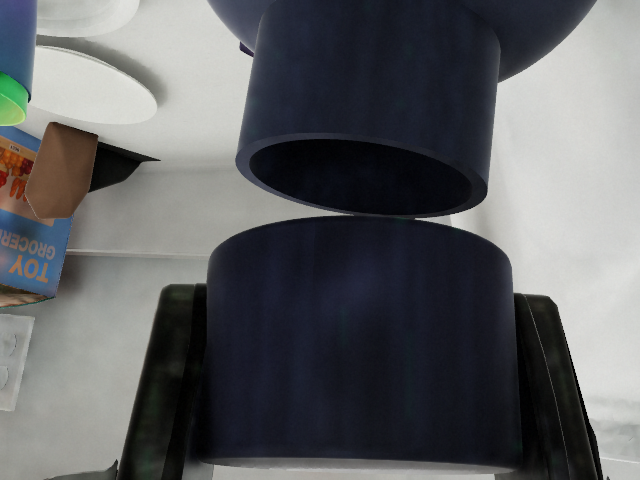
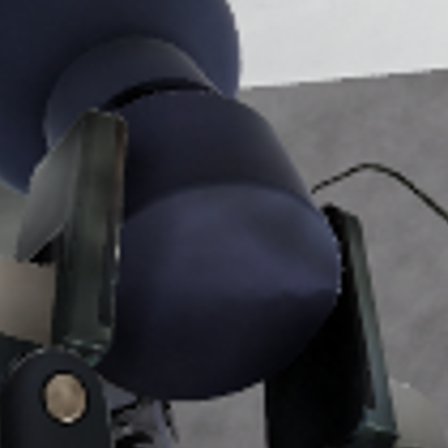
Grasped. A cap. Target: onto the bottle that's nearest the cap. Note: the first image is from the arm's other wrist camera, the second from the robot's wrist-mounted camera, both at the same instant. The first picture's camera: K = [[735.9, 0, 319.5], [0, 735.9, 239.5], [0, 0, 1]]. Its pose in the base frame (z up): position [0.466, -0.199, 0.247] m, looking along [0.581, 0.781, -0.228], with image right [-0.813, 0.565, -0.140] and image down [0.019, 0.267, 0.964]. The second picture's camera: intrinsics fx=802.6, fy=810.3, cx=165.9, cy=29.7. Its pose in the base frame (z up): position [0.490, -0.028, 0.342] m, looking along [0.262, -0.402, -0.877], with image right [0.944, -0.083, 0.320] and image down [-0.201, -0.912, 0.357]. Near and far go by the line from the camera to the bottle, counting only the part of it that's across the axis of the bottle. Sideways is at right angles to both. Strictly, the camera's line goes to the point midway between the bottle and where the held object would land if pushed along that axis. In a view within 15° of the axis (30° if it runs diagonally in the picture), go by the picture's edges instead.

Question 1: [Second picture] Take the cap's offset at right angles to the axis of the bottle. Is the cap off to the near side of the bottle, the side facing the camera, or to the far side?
near
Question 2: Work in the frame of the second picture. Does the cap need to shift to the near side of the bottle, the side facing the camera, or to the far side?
far
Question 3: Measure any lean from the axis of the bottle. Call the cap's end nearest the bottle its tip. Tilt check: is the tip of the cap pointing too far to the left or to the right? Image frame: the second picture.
right
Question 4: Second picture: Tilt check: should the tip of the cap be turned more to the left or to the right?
left
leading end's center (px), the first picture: (358, 266)
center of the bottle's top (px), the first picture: (359, 182)
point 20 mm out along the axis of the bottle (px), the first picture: (341, 317)
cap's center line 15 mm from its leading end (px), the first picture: (356, 372)
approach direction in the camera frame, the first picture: [0.14, -0.96, 0.23]
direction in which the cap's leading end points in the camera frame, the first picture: [0.03, -0.94, 0.33]
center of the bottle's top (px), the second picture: (158, 164)
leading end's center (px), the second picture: (175, 192)
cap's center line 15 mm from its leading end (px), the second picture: (192, 246)
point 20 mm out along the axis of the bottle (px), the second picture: (194, 223)
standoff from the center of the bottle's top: 12.3 mm
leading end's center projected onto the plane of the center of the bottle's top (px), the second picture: (154, 158)
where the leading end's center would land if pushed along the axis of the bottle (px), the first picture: (369, 185)
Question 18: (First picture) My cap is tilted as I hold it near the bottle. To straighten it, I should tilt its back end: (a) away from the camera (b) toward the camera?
a
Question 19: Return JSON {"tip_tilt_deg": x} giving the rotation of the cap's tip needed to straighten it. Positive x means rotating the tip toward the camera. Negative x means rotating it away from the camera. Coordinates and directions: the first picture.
{"tip_tilt_deg": 6}
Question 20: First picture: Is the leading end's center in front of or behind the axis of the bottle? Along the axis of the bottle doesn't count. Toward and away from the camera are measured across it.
behind
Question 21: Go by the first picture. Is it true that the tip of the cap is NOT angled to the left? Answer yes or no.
no
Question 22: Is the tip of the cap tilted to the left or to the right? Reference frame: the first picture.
The tip is tilted to the left.
